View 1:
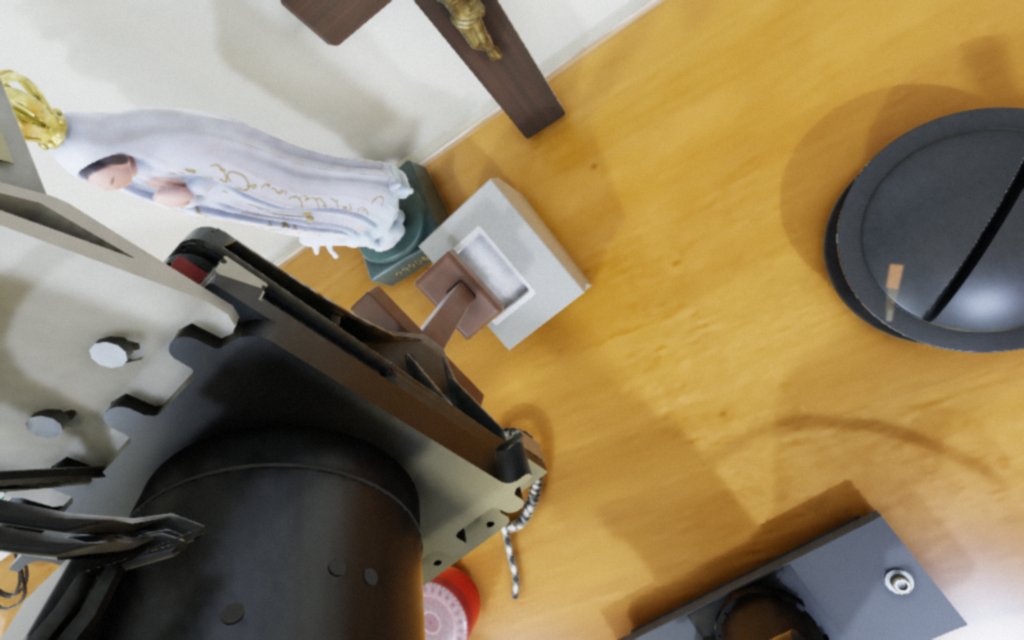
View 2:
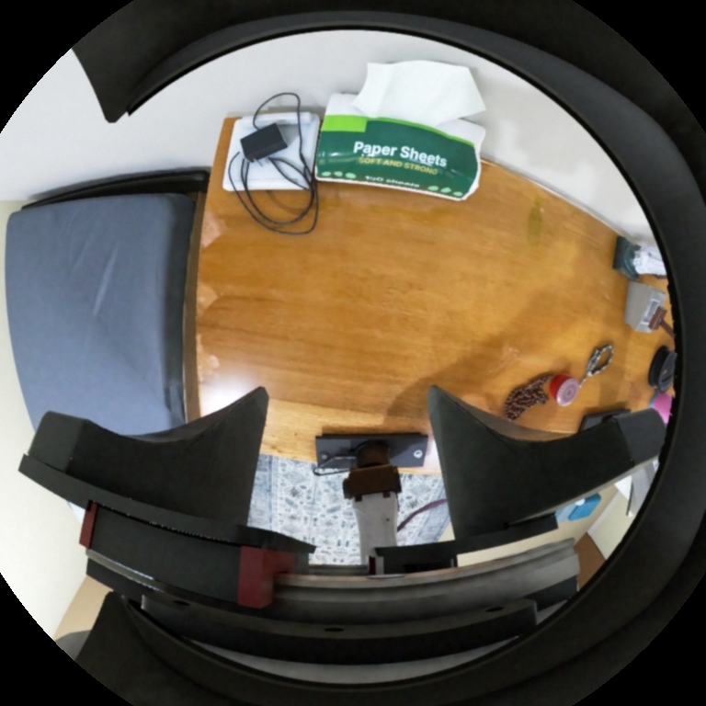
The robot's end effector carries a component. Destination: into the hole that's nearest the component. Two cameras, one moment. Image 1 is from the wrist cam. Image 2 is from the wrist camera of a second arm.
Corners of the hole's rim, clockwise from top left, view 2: (651, 300), (658, 302), (649, 323), (642, 321)
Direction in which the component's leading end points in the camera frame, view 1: [0.09, -0.29, 0.95]
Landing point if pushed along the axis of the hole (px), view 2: (648, 310)
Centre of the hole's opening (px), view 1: (487, 276)
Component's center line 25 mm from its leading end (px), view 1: (454, 301)
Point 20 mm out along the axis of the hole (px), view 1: (481, 283)
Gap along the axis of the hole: 26 mm
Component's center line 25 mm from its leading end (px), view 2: (662, 323)
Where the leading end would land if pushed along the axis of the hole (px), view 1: (471, 284)

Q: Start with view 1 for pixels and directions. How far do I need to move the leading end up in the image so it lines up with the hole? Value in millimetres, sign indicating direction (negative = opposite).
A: +6
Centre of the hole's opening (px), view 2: (650, 312)
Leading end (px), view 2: (655, 316)
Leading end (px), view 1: (461, 292)

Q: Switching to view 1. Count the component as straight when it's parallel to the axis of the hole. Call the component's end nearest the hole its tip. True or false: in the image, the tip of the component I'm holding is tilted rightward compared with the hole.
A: False

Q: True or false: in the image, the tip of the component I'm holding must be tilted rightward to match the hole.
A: True

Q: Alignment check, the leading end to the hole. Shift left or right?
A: Right

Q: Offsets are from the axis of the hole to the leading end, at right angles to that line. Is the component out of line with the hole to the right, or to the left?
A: left
